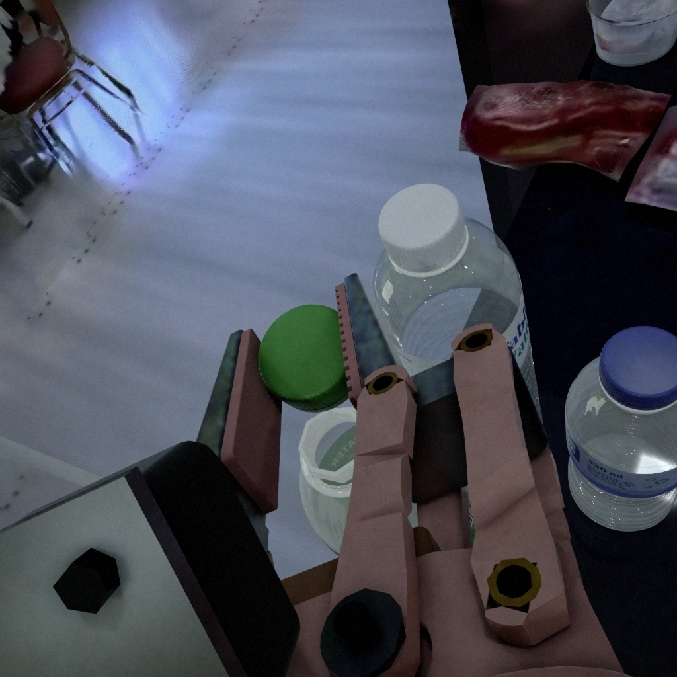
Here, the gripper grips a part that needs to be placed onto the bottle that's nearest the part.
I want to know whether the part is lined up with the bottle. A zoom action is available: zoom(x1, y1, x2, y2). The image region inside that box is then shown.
zoom(240, 270, 500, 530)
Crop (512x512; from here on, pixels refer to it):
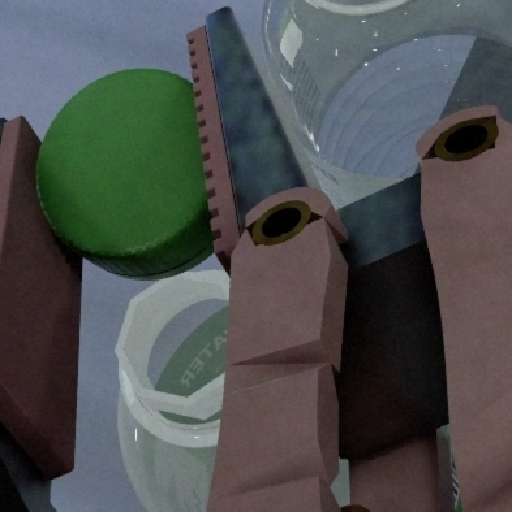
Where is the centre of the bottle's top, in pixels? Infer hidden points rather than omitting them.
(181, 335)
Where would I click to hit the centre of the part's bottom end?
(155, 184)
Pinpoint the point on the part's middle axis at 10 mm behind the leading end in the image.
(128, 162)
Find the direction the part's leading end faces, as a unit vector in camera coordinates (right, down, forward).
[0.34, 0.36, 0.87]
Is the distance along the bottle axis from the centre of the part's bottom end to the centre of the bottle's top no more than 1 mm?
No
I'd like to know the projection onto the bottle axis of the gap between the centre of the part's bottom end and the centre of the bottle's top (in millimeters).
29.0 mm
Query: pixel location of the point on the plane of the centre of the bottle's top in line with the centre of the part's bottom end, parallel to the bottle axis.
(219, 259)
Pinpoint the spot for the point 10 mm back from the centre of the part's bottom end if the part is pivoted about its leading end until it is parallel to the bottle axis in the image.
(129, 154)
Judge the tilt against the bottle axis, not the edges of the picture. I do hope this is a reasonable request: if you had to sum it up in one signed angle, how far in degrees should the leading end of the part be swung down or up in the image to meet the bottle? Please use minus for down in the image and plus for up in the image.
-7°
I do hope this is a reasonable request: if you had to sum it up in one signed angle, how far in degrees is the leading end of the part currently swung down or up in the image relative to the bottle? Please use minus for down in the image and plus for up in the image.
+7°
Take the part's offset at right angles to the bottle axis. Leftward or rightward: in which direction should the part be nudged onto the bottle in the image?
Leftward
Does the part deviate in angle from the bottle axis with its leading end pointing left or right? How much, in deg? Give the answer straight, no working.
0 degrees
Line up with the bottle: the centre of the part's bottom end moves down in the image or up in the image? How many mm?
Down, 12.6 mm
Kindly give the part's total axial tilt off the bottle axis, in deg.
7 degrees
